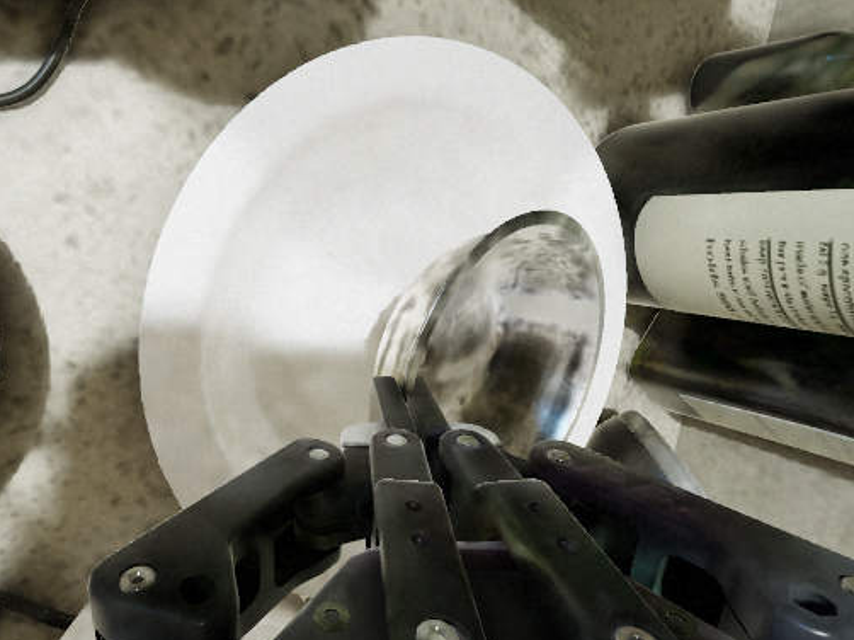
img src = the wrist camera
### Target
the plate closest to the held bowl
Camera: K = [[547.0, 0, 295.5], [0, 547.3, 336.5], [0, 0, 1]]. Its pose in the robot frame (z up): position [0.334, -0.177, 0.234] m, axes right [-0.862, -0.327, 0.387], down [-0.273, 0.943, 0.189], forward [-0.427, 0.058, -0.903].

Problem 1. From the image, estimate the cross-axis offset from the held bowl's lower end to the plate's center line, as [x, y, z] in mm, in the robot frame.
[-1.8, -2.1, 0.0]
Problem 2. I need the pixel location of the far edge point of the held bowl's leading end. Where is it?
(493, 371)
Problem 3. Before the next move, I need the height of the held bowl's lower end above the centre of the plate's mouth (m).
0.0131 m
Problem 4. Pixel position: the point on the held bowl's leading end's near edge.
(381, 335)
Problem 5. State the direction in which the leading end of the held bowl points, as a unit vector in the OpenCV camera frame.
[-0.58, -0.26, 0.77]
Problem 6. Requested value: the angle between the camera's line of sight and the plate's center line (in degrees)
38°
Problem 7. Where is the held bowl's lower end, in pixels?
(443, 355)
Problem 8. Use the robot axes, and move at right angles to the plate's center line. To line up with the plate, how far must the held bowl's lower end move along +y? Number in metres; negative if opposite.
-0.0021
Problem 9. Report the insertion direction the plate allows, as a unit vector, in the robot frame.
[0.00, 0.00, -1.00]
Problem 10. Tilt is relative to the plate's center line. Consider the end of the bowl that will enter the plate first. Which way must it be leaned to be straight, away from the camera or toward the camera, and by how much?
Away from the camera, 14°
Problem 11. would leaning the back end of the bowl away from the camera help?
no
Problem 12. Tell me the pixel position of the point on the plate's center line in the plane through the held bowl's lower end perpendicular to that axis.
(449, 351)
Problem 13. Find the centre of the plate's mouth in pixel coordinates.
(428, 344)
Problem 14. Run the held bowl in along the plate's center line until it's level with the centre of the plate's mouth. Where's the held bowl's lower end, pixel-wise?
(423, 348)
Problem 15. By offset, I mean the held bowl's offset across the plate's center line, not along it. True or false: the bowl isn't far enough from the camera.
True
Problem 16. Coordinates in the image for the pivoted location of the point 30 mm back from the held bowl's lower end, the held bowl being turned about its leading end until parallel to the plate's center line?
(499, 374)
